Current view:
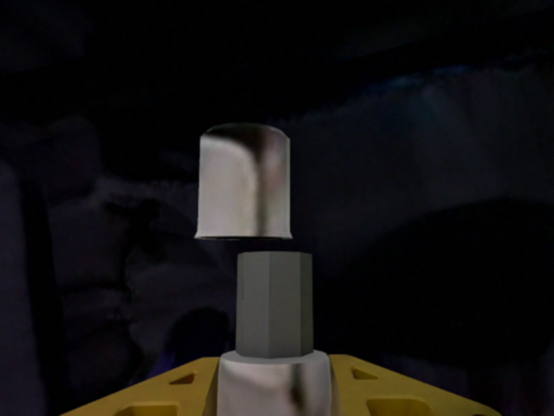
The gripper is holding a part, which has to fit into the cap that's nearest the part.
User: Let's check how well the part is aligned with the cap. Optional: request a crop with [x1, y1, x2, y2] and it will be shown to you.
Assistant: [190, 176, 430, 416]
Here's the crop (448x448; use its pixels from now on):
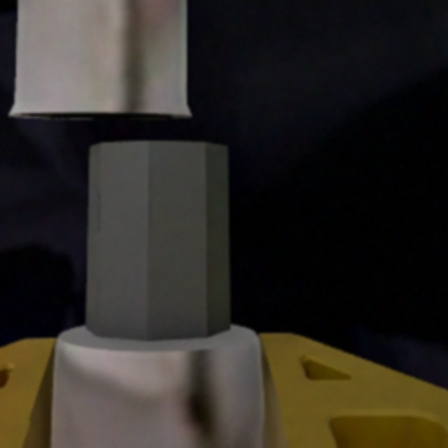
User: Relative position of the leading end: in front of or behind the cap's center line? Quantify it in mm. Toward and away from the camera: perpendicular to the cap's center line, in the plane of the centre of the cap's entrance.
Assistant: Unclear from this view: somewhere between 9.0 mm in front and 7.0 mm behind. A closer look or another angle would help.
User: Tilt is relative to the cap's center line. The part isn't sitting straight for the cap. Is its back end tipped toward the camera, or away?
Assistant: Toward
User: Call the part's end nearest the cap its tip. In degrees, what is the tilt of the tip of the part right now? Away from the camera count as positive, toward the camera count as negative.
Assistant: +5.0°
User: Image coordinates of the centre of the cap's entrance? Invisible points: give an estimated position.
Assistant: [101, 116]
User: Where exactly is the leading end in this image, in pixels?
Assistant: [158, 145]
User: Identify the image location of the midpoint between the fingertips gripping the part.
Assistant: [159, 360]
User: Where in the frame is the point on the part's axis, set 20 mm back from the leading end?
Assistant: [158, 312]
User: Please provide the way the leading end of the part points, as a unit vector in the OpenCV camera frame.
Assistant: [-0.01, -0.98, 0.20]
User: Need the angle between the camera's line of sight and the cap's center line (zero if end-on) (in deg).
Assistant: 87.7
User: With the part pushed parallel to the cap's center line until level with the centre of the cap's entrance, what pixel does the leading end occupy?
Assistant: [158, 115]
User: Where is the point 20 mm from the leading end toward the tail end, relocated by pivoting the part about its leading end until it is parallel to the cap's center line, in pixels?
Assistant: [157, 310]
